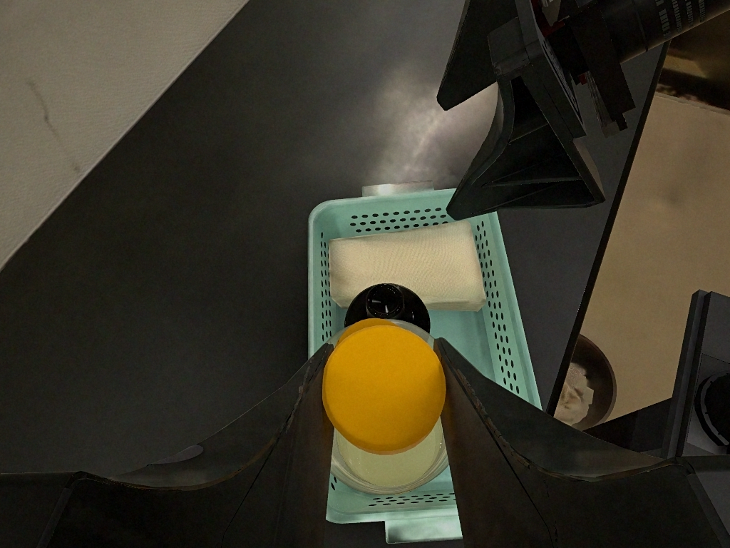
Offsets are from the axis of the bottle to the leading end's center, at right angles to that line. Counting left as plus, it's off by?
-4 mm
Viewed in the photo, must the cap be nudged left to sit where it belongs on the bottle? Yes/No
Yes
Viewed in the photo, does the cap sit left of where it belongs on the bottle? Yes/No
No
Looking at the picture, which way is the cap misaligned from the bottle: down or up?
Down
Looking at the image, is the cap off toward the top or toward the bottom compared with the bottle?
It's off toward the bottom of the image.
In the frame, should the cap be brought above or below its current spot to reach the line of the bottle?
Above
